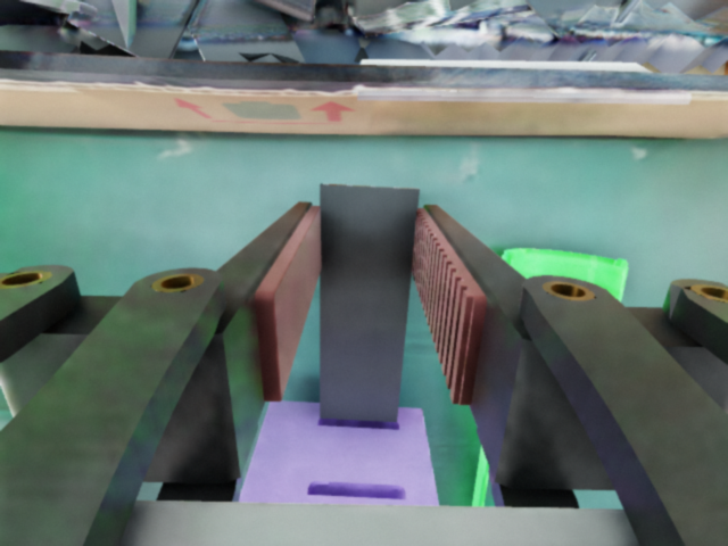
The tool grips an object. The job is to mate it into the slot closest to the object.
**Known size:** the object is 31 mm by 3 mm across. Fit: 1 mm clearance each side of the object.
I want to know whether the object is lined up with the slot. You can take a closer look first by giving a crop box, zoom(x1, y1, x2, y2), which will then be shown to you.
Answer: zoom(210, 150, 540, 480)
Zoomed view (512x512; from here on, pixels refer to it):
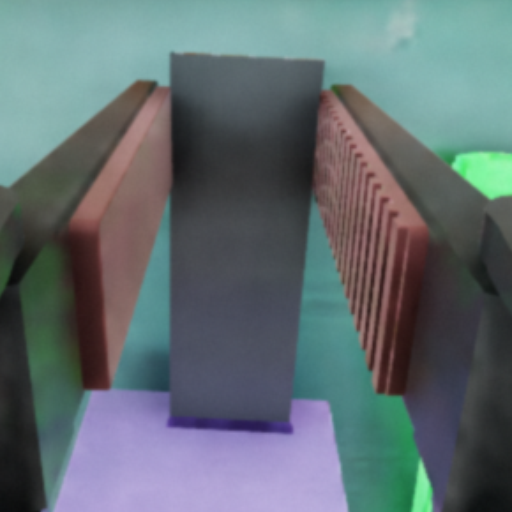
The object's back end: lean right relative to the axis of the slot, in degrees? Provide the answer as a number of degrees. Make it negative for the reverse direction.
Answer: -1
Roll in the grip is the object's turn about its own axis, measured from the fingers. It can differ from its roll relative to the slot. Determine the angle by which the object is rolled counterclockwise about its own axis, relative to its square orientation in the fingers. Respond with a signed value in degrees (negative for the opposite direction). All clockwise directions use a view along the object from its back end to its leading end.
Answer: -1
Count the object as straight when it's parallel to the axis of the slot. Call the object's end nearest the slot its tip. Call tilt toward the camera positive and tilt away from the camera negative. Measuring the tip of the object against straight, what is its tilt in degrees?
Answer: +2°
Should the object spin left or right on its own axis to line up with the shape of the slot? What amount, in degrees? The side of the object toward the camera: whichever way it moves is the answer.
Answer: right, 1°
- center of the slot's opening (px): (230, 423)
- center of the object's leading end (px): (230, 415)
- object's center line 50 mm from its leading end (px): (238, 244)
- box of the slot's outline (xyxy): [166, 412, 293, 433]
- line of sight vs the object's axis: 47°
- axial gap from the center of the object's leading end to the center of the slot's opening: 3.0 mm
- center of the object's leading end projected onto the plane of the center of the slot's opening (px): (229, 423)
